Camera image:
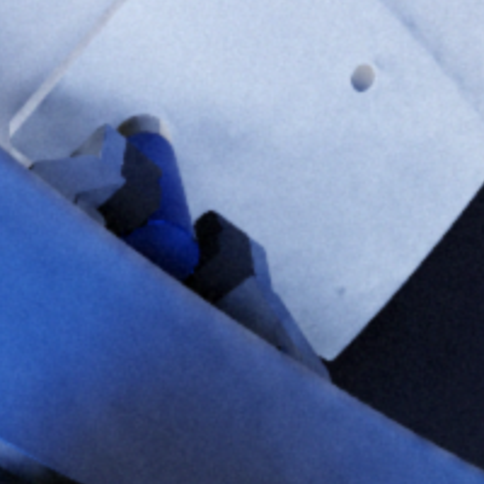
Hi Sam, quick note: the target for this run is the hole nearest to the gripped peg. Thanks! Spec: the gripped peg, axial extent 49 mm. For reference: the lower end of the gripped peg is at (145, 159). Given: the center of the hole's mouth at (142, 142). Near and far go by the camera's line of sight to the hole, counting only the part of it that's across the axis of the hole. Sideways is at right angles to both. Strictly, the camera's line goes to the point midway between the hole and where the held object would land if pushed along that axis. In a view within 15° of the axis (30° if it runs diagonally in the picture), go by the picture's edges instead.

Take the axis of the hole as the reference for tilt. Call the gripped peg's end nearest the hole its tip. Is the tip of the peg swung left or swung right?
It's swung right.

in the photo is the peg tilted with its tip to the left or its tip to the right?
right

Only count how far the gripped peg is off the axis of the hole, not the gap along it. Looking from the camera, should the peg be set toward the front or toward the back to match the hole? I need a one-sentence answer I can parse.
It should be set toward the back.

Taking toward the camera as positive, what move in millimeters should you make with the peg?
-5 mm
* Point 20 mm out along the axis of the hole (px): (157, 167)
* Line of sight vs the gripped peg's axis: 22.5°
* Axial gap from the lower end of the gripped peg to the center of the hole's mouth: 22 mm
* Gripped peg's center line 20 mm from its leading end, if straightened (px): (162, 189)
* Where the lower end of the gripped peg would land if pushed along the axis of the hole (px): (129, 133)
